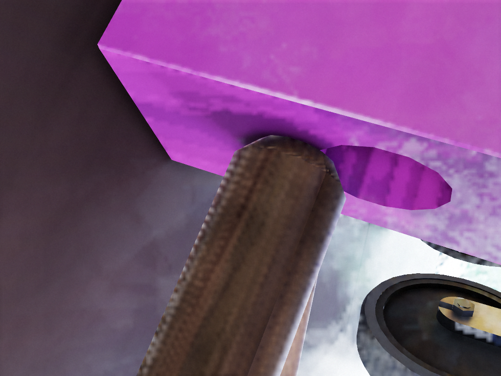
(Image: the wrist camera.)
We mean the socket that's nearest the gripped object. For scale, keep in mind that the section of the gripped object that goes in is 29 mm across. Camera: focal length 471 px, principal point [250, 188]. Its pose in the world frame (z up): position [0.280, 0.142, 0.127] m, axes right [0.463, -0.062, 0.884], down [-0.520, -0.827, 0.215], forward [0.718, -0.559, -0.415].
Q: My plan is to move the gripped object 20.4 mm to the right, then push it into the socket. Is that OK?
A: Yes. It's already straight, so go ahead.

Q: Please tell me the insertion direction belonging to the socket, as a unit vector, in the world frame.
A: [0.83, 0.55, 0.00]

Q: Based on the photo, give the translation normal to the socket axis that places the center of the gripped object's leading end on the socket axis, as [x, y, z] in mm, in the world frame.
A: [3.0, -4.6, 19.6]

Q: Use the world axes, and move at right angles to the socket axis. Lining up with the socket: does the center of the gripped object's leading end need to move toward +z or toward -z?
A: +z
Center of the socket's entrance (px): [379, 180]
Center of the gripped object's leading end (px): [296, 157]
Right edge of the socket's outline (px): [449, 202]
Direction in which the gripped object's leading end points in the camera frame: [0.38, -0.88, 0.28]

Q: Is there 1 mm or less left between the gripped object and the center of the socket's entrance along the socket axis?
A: Yes
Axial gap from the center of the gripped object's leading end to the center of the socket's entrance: 0.8 mm
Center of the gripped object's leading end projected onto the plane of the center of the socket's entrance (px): [297, 154]
